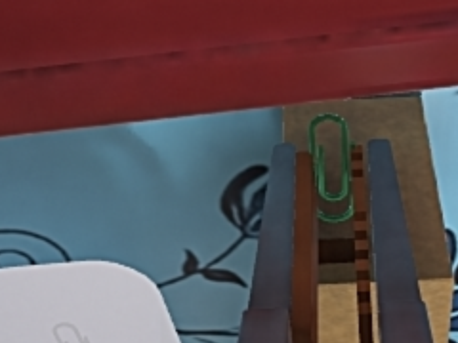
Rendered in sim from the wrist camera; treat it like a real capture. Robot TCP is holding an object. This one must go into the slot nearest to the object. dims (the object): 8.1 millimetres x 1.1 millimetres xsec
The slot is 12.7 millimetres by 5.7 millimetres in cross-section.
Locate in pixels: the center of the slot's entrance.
[336, 250]

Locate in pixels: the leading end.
[334, 221]

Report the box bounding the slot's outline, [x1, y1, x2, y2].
[302, 237, 371, 264]

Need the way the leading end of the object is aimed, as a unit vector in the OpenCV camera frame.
[0.01, 0.78, 0.62]

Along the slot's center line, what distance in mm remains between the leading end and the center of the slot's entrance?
6 mm

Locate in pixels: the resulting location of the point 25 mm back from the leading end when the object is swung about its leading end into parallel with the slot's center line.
[333, 124]

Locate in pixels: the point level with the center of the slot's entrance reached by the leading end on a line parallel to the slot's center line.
[334, 242]

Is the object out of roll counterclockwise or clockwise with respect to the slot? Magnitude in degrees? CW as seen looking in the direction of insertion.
Clockwise, 3 degrees

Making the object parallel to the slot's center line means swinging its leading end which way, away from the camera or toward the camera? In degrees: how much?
Toward, 4 degrees

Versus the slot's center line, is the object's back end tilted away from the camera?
No

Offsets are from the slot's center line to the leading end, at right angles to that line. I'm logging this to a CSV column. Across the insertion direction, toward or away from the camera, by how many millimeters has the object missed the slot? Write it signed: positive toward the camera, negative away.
-2

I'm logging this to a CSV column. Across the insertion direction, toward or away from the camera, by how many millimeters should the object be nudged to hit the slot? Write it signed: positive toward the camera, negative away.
2
